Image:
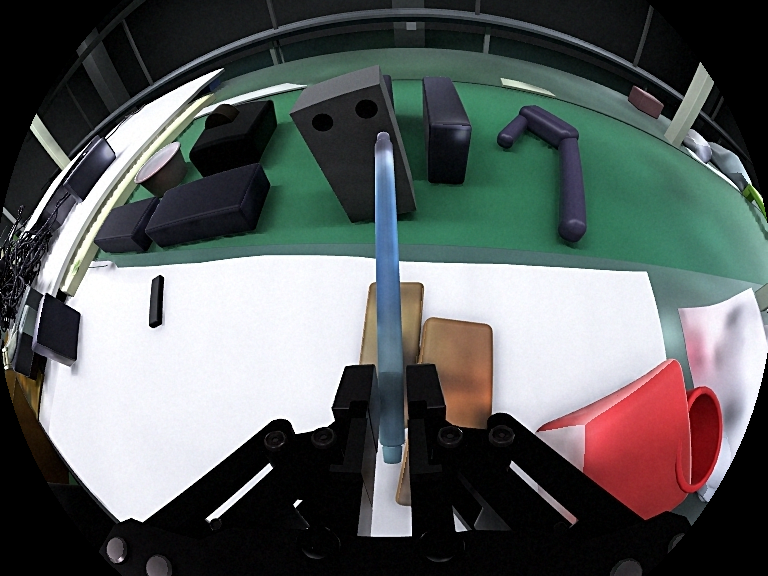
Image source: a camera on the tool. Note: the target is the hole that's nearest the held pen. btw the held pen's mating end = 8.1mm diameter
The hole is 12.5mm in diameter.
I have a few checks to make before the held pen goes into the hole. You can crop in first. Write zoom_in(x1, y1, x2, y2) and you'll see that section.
zoom_in(340, 80, 440, 180)
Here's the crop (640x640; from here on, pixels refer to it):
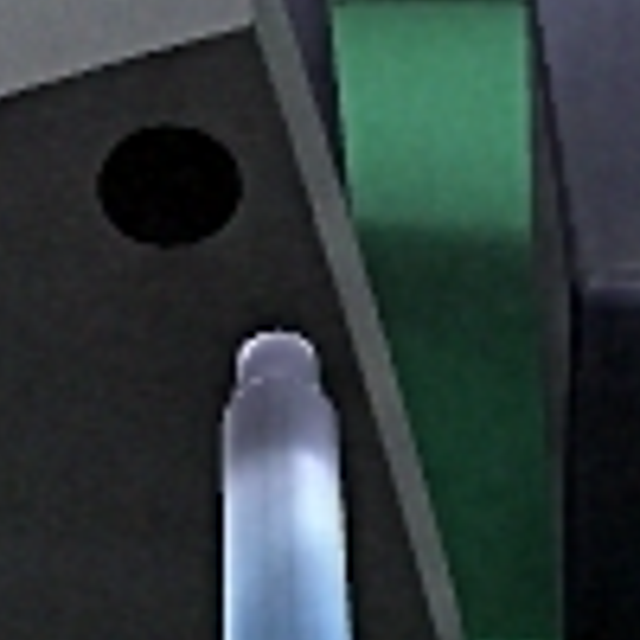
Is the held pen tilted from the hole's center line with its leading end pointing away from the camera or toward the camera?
toward
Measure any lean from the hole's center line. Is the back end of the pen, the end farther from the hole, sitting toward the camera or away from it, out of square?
Away from it
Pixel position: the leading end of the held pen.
[277, 359]
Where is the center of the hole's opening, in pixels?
[169, 187]
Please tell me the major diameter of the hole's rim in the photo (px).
145
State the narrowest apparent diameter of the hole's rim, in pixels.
121
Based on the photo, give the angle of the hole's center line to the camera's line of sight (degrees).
24
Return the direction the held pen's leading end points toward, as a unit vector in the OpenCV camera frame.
[-0.02, -0.95, 0.30]
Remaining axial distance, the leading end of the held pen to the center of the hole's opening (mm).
30 mm
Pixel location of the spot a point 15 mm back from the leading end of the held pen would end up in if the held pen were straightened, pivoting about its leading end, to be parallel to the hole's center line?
[281, 467]
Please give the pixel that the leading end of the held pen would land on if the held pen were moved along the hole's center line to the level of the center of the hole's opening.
[271, 200]
